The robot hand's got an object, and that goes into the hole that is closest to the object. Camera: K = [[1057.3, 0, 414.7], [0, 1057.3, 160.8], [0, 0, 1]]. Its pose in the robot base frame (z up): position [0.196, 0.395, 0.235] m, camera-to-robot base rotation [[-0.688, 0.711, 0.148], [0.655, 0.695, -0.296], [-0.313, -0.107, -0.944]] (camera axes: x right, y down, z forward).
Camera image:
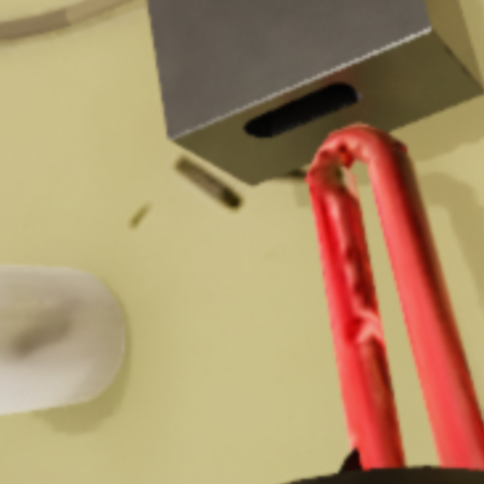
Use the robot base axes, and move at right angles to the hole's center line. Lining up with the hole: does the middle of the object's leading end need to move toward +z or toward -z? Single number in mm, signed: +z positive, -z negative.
7.8
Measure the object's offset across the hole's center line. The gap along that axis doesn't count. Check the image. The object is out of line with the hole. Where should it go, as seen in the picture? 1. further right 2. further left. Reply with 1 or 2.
2
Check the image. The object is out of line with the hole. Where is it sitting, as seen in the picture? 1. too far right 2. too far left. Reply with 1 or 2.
1
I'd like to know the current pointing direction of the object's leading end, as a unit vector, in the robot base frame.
[-0.41, -0.87, -0.27]
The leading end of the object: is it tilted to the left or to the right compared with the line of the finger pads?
right
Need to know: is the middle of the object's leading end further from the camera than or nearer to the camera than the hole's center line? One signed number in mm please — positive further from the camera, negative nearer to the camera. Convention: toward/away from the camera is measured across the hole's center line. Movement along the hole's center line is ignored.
5.2
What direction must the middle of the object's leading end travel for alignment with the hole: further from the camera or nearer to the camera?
nearer
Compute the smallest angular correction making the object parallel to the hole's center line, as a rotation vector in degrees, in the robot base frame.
[-3, 1, 0]
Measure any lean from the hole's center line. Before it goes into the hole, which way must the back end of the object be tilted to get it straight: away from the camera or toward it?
The back end must be tilted 3° away from the camera.
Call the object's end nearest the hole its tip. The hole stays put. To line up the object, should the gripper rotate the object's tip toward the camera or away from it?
Rotate the tip 3° toward the camera.
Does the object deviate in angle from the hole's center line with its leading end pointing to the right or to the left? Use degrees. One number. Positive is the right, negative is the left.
1
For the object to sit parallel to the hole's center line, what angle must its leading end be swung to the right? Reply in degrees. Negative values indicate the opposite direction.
-1
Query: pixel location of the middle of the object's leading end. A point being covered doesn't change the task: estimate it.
x=347, y=128
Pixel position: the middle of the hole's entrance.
x=299, y=112
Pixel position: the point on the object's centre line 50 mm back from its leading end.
x=395, y=366
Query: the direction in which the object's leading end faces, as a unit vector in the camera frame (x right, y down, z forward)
[-0.20, -0.87, 0.45]
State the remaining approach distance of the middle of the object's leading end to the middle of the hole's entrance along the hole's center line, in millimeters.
3.2 mm
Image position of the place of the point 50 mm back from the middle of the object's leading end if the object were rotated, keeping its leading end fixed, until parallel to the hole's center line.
x=403, y=367
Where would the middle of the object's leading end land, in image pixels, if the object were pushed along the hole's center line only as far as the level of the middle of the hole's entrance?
x=344, y=114
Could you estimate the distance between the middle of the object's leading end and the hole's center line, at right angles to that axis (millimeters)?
10.0 mm
